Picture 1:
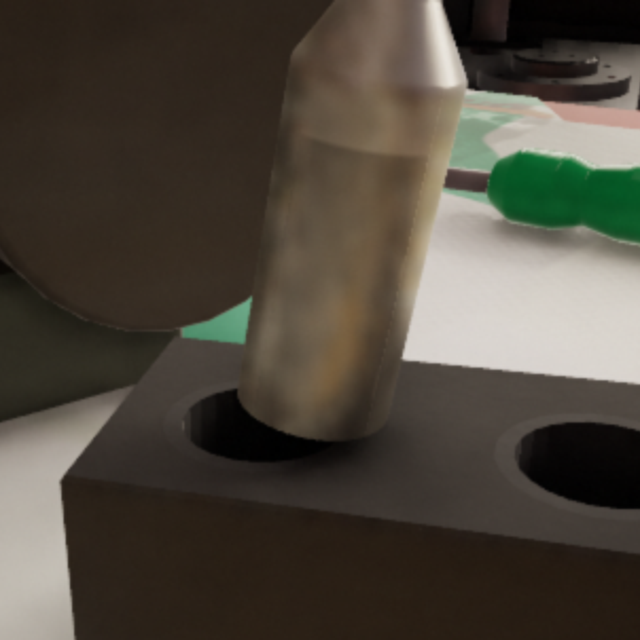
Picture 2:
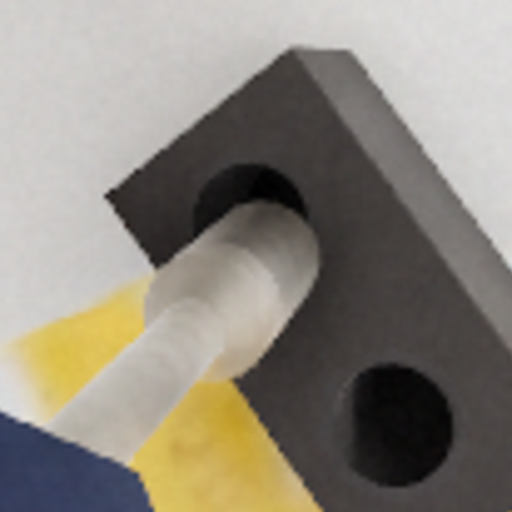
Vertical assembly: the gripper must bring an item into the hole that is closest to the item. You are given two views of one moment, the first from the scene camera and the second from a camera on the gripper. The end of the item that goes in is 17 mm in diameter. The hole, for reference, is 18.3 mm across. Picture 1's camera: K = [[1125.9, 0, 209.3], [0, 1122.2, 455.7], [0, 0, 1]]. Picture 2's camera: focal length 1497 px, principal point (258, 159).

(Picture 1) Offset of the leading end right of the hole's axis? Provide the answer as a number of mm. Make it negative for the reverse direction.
5.4

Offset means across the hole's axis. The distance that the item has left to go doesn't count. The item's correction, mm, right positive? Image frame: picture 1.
-5.4 mm

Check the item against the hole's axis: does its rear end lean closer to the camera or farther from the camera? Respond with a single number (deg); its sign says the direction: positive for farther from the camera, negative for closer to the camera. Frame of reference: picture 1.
-1

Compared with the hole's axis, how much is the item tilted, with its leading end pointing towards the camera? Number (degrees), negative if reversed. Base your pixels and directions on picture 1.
-1

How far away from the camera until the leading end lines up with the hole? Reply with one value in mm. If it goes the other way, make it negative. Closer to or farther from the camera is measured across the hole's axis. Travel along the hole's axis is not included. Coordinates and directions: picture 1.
1.2
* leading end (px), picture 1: (311, 404)
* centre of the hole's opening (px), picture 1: (262, 422)
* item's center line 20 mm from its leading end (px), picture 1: (346, 232)
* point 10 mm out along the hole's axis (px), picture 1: (263, 340)
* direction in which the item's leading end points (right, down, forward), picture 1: [-0.13, 0.85, 0.51]
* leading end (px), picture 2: (264, 255)
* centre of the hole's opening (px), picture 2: (249, 223)
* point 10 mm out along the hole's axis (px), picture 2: (227, 229)
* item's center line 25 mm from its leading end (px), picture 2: (225, 297)
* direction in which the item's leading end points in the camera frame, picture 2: [0.21, -0.16, 0.96]
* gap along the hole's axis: 2.9 mm
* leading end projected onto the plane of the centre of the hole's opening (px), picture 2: (270, 253)
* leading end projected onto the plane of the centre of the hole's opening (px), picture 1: (311, 427)

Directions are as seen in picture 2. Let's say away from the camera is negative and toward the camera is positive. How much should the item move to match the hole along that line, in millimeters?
-1.7 mm

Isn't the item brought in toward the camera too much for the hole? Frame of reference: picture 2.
Yes
